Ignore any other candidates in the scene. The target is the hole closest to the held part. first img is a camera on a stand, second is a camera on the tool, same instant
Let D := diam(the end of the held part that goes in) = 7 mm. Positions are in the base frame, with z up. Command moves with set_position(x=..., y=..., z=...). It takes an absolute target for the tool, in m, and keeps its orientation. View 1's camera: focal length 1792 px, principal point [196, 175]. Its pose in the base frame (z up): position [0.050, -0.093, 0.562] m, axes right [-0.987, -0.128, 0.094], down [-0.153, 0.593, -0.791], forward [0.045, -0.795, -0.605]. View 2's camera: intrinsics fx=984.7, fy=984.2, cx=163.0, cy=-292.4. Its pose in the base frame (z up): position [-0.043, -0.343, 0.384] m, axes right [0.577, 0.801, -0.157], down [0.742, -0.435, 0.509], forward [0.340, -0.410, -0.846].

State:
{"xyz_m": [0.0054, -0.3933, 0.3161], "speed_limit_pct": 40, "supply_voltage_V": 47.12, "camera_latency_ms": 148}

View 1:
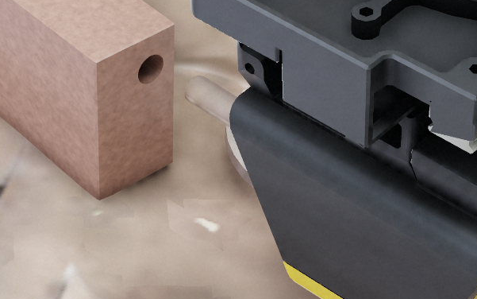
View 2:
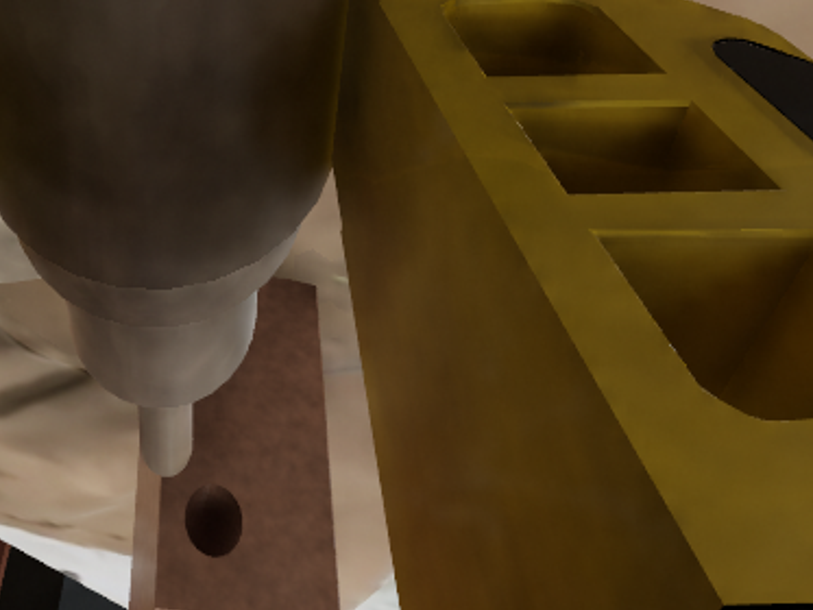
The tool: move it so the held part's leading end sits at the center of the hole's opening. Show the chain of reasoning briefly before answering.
Now at [0.0054, -0.3933, 0.3161]
Move by [0.0104, 0.0010, 0.0040]
x: 0.0054 + 0.0104 = 0.0158
y: -0.3933 + 0.0010 = -0.3923
z: 0.3161 + 0.0040 = 0.3201
So: set_position(x=0.0158, y=-0.3923, z=0.3201)
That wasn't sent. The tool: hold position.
set_position(x=0.0054, y=-0.3933, z=0.3161)
